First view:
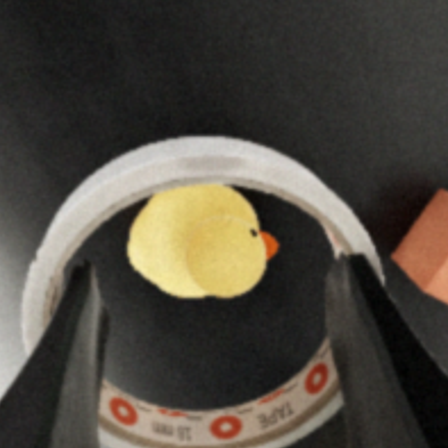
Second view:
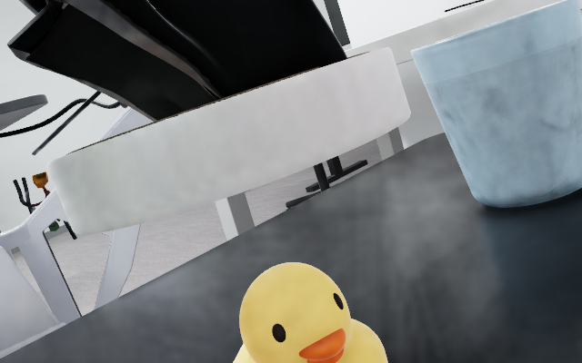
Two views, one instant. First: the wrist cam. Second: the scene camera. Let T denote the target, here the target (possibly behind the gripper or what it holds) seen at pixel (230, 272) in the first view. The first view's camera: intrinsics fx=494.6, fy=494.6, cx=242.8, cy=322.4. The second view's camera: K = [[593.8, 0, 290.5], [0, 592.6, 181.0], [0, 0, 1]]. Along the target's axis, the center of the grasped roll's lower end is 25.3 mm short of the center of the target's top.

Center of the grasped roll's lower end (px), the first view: (207, 304)
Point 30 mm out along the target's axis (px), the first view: (246, 317)
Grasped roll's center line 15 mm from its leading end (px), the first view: (212, 332)
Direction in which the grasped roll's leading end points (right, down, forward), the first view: [-0.16, -0.51, 0.84]
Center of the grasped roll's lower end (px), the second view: (245, 170)
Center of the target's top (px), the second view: (278, 270)
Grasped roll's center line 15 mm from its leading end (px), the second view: (225, 115)
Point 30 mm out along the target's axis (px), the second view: (239, 156)
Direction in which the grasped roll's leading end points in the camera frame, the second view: [0.32, 0.93, 0.15]
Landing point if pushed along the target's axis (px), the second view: (276, 259)
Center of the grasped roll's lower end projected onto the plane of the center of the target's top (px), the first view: (199, 267)
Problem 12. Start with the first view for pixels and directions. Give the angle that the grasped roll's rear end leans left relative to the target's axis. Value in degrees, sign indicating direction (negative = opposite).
1
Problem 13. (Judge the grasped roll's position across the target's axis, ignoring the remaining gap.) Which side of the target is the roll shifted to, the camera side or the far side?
The camera side, 4.8 mm.
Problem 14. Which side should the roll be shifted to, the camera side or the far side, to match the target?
The far side, 4.8 mm.
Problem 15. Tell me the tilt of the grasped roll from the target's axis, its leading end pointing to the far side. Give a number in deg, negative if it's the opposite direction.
0
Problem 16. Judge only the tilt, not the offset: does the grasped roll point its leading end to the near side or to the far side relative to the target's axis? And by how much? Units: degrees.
0°
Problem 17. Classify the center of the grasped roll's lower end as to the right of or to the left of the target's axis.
Left
